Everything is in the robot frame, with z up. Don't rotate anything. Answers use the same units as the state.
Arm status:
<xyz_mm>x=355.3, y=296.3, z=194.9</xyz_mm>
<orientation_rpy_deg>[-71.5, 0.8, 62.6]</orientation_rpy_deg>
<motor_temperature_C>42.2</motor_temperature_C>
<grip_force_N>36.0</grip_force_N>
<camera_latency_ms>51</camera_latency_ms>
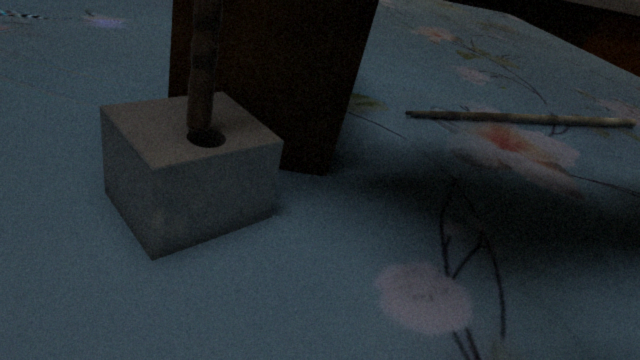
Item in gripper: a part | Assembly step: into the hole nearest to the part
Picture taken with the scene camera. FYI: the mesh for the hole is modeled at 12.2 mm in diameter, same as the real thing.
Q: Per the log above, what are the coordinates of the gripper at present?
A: x=355.3, y=296.3, z=194.9
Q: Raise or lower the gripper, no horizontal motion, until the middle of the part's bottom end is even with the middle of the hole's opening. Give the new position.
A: x=355.3, y=296.3, z=192.5
